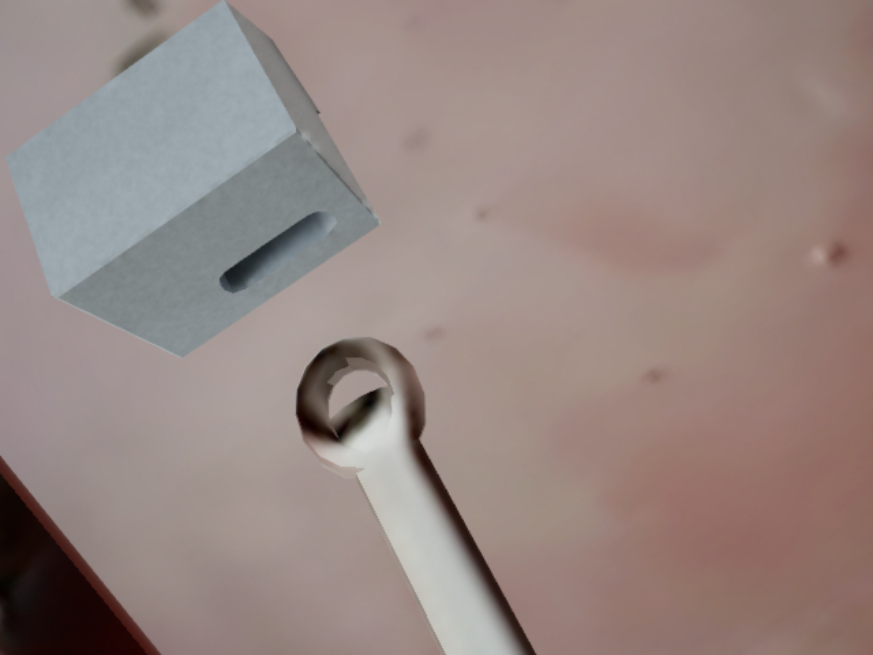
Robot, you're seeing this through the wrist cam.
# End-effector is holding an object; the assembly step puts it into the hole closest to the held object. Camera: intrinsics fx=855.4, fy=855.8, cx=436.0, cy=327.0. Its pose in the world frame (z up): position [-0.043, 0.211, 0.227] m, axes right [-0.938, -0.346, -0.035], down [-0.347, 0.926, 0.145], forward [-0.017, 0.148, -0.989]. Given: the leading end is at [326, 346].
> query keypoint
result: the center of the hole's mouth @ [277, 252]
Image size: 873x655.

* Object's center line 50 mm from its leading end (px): [440, 568]
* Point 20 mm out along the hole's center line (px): [313, 323]
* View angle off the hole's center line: 55 degrees
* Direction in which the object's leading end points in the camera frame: [-0.46, -0.78, 0.43]
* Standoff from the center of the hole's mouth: 27.7 mm
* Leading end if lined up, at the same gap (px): [327, 352]
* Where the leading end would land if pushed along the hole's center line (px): [275, 245]
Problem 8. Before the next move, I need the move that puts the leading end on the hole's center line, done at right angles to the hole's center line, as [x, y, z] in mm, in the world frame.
[-0.5, 1.6, -2.2]
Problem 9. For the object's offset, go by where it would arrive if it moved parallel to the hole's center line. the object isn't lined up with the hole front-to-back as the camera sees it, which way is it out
forward, toward the camera
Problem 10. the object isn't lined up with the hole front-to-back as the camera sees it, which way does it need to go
back, away from the camera
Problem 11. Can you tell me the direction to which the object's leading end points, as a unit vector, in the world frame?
[0.69, -0.50, -0.52]
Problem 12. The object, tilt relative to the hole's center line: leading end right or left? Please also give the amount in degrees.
0 degrees
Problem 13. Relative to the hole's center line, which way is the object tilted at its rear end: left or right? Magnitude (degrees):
0 degrees
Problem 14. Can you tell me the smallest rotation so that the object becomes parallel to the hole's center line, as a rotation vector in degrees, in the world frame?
[0, 0, 0]
